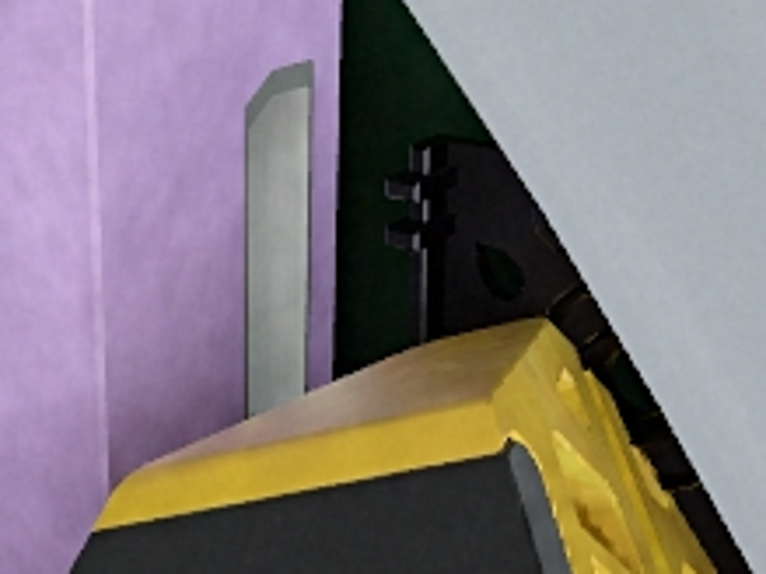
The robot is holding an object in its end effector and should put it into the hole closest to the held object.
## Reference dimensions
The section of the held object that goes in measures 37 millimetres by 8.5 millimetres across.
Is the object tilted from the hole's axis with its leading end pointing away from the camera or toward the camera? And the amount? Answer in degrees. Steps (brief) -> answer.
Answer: If it were straight, the object would be seen about 60° from end-on
It's seen about 60° from end-on
Its tail end leans 60 - 60 = 0°
So: 0°
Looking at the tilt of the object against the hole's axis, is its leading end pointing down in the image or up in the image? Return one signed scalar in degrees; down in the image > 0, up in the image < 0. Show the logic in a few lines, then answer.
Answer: Leading end at (408, 336)
20 mm back along its center line: (604, 386)
If it were straight, that would be at (603, 390)
The difference has a component of 4.8 px up in the image
At about 11.67 px/mm, that's 4.8 / 11.67 = 0.4 mm
Its tail end leans asin(0.4 / 20) = 1° that way, so its leading end points down in the image
So: 1
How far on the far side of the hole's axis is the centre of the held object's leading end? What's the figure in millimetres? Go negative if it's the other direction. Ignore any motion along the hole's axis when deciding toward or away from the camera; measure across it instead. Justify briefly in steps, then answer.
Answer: Leading end at (408, 336), hole at (278, 278)
Gap along the axis ≈ 20.5 mm
Pushed straight in, it lands at (235, 287)
Its miss has a component of 38.5 px toward the camera
Scale that way ≈ 5.77 px/mm
Offset = 38.5 / 5.77 = 6.7 mm
So: -6.7
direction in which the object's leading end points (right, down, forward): [-0.81, -0.22, 0.54]
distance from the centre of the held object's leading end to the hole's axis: 7.0 mm
